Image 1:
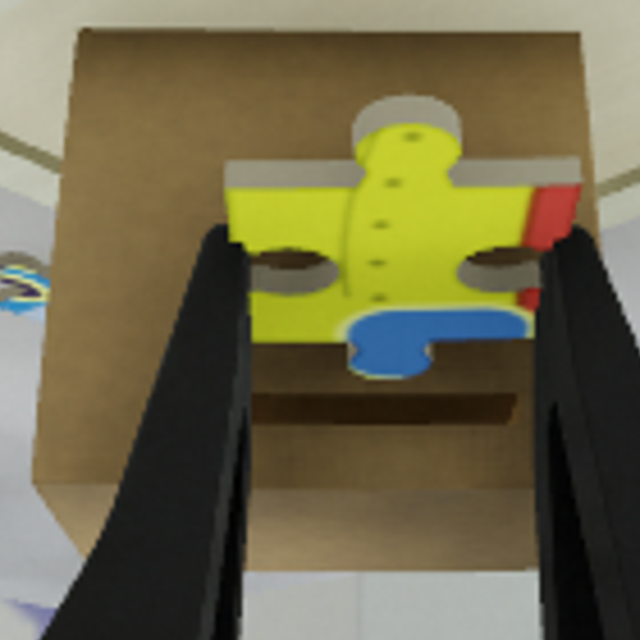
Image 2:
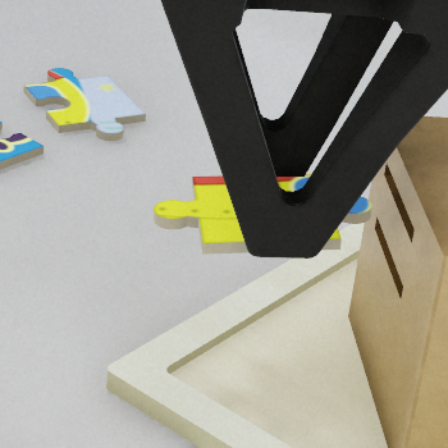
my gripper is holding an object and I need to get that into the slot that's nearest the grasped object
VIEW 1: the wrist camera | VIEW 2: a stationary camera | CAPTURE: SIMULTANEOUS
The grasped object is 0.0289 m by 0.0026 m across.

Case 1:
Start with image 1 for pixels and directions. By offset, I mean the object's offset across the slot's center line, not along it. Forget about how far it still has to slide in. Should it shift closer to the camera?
Yes

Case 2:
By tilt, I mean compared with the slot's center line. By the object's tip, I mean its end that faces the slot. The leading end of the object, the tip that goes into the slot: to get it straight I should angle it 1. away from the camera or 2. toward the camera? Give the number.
1

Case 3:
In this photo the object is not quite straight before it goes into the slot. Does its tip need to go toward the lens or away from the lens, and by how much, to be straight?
Away from the lens, 4°
